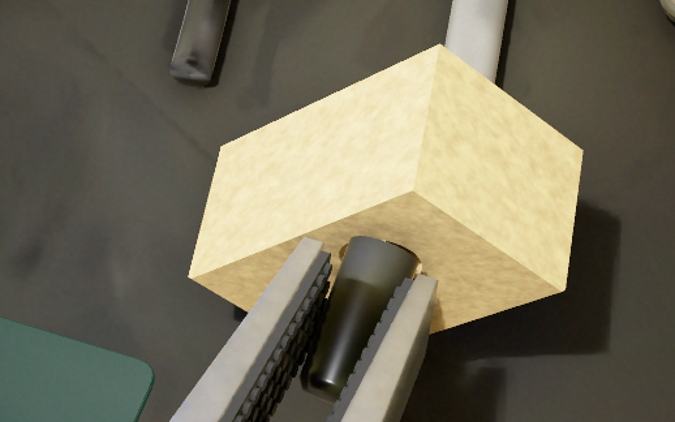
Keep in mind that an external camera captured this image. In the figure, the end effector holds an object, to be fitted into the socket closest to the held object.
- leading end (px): (383, 252)
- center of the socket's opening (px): (380, 261)
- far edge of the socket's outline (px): (376, 281)
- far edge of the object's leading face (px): (382, 264)
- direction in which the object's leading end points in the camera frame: [0.35, -0.87, 0.33]
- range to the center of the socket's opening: 39.5 cm
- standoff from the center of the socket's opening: 0.0021 m
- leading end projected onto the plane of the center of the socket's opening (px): (385, 244)
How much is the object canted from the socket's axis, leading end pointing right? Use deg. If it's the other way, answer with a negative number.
10
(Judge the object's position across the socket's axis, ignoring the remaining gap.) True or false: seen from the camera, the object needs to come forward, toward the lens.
False
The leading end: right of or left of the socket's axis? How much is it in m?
right, 0.0003 m
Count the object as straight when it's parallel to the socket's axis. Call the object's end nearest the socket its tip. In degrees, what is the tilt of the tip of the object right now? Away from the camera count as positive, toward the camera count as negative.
-12°
